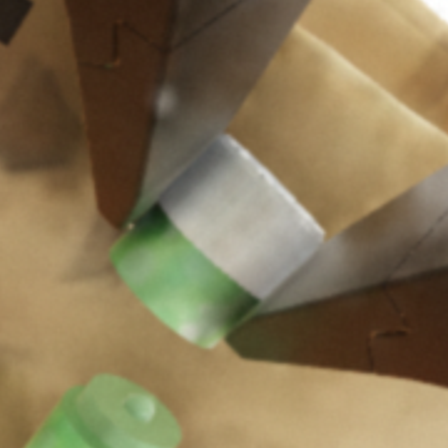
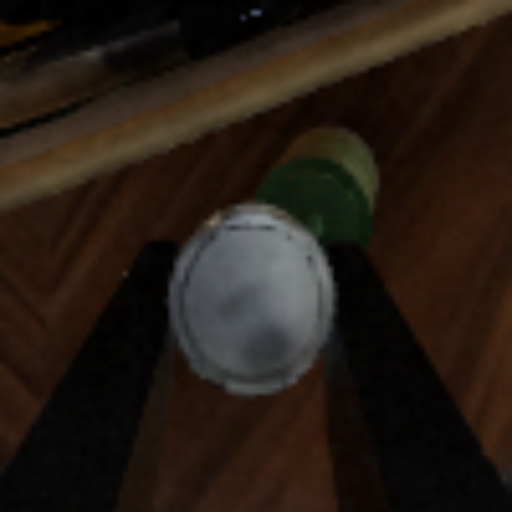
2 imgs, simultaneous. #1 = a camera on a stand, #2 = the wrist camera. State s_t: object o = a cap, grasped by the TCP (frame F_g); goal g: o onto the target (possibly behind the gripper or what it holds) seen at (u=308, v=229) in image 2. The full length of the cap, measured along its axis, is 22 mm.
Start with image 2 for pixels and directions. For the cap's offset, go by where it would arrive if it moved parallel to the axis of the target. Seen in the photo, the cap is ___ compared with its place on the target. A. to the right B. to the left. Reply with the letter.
B
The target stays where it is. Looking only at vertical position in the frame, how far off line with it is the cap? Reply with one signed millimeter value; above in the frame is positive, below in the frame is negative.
-2.9 mm
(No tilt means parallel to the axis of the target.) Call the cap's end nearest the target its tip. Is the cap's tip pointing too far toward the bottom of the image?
Yes
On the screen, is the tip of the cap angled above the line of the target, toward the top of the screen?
No
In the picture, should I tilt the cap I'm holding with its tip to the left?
No
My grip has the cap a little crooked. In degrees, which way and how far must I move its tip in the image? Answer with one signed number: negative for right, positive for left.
-7°
